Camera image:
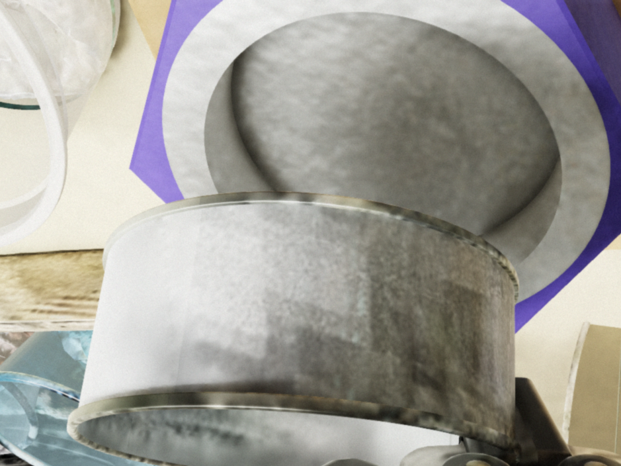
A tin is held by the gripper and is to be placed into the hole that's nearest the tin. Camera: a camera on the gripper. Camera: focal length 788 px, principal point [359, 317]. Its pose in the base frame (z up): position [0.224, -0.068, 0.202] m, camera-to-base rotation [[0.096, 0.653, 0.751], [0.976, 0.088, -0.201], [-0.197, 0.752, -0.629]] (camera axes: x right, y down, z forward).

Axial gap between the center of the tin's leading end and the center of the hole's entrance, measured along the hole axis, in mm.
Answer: 38 mm
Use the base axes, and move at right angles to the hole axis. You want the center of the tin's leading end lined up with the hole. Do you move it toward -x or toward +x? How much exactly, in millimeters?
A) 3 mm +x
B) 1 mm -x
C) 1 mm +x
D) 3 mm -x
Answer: A
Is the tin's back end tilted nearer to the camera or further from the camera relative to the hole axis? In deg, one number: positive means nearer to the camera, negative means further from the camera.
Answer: -19.1
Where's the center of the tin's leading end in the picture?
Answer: [313, 284]
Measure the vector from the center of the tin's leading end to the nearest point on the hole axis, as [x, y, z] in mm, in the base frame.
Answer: [2.7, 6.3, 0.0]
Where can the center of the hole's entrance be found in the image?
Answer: [377, 180]
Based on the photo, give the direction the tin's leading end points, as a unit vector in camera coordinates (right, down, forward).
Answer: [0.06, -0.94, 0.32]
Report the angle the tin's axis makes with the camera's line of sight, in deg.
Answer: 69.0
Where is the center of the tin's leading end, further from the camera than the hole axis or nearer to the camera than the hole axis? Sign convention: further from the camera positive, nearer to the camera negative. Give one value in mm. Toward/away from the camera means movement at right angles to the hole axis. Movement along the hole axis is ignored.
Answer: -1
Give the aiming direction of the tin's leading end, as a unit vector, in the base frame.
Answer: [-0.37, -0.09, -0.93]
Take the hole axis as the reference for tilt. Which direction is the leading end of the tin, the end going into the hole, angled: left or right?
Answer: left
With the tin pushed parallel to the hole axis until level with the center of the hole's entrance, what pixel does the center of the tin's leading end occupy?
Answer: [350, 169]
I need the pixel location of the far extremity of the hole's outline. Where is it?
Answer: [341, 291]
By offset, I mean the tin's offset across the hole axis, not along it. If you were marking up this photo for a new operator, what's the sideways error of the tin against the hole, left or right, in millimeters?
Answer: Left, 7 mm
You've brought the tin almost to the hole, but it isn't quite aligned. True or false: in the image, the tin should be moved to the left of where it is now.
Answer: False
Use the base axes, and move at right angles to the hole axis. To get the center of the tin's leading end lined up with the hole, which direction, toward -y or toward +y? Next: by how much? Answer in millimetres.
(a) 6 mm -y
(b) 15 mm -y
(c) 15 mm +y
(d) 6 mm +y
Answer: d
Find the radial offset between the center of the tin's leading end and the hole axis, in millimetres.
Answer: 7
